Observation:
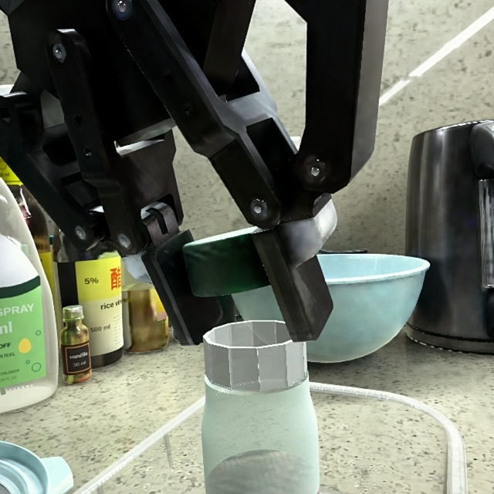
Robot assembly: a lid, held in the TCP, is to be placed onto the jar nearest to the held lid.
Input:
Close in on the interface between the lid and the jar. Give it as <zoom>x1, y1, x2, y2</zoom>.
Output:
<zoom>90, 210, 300, 420</zoom>
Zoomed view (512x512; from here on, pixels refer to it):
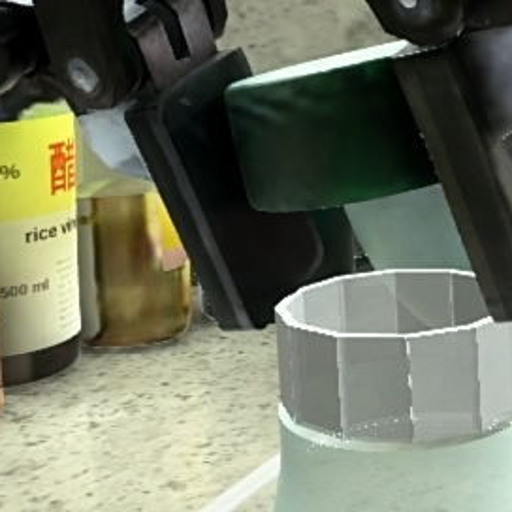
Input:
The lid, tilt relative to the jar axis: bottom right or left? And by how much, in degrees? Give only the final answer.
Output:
10 degrees right
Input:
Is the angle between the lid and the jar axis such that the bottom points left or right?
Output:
right
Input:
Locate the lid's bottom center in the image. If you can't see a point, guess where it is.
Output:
(390, 171)
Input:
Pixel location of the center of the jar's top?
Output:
(399, 299)
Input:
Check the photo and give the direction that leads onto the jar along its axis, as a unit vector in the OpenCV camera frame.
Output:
[0.06, 1.00, 0.07]
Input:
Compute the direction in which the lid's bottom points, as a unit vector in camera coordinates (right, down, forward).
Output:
[0.23, 0.97, 0.08]
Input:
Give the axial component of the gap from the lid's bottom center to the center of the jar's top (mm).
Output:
18.8
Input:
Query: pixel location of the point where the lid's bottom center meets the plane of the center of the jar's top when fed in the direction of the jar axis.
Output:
(397, 299)
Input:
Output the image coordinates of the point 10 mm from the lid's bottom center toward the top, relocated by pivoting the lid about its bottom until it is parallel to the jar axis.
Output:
(386, 102)
